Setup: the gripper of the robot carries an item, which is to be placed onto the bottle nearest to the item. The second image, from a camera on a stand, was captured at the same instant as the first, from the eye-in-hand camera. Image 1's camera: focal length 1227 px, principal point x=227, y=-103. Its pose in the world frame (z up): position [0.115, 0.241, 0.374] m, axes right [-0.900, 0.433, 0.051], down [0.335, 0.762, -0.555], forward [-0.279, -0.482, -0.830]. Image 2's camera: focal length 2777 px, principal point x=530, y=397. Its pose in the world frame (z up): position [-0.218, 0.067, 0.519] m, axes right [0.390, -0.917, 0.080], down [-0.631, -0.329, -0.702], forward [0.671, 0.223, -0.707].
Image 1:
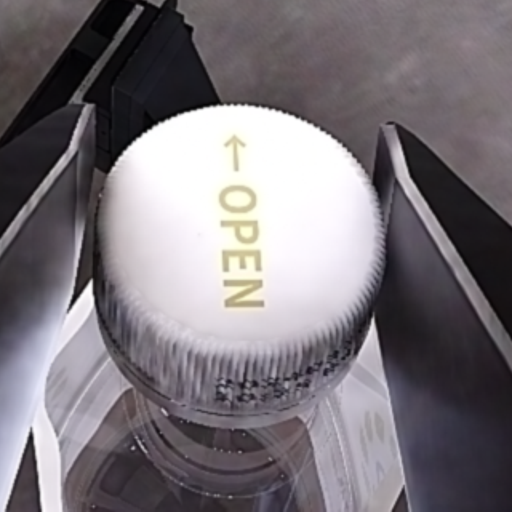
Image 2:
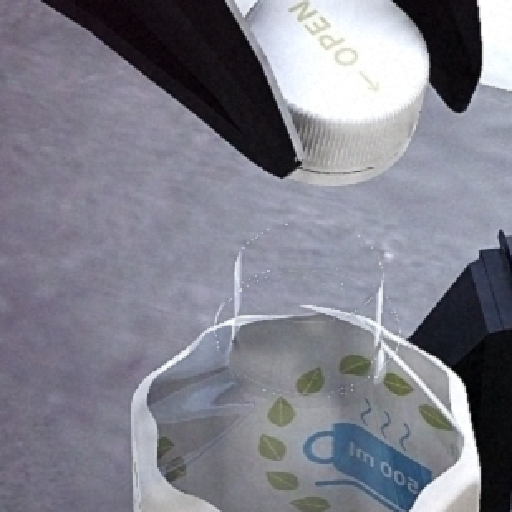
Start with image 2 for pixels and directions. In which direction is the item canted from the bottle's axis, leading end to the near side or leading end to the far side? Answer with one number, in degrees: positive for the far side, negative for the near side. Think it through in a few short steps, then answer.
Leading end at x=320, y=110
10 mm back along its center line: x=330, y=70
If it were straight, that would be at x=321, y=60
The difference has a component of 7.9 px to the near side
At about 4.05 px/mm, that's 7.9 / 4.05 = 2.0 mm
Its tail end leans asin(2.0 / 10) = 12° that way, so its leading end points to the far side
Answer: 12
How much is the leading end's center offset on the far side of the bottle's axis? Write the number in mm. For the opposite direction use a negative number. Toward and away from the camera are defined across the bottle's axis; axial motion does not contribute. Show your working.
Image 2: leading end at x=320, y=110, bottle at x=309, y=270
Image 1: leading end at x=232, y=294, bottle at x=237, y=352
Let g be the gap along the axis, d the offset away from image 2's camera, and s the offset to the right in image 2
s ≈ 1.0 mm
In image 2 it looks 25.3 mm out along the axis: 0.73 g + 0.68 d = 25.3
In image 1 it looks 5.6 mm out along the axis: 0.24 g - 0.88 d + 0.42 s = 5.6
Solving: g = 32.0 mm, d = 2.8 mm
Answer: 2.8
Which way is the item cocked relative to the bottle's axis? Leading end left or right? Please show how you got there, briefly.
Leading end at x=320, y=110
10 mm back along its center line: x=330, y=70
If it were straight, that would be at x=321, y=60
The difference has a component of 8.8 px right
At about 6.47 px/mm, that's 8.8 / 6.47 = 1.4 mm
Its tail end leans asin(1.4 / 10) = 8° that way, so its leading end points left
Answer: left
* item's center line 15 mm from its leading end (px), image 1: x=242, y=217
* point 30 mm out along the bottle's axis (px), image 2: x=313, y=130
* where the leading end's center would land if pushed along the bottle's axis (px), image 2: x=315, y=259
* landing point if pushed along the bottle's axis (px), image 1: x=218, y=364
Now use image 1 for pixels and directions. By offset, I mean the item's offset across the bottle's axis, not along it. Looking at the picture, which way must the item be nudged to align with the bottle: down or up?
Up
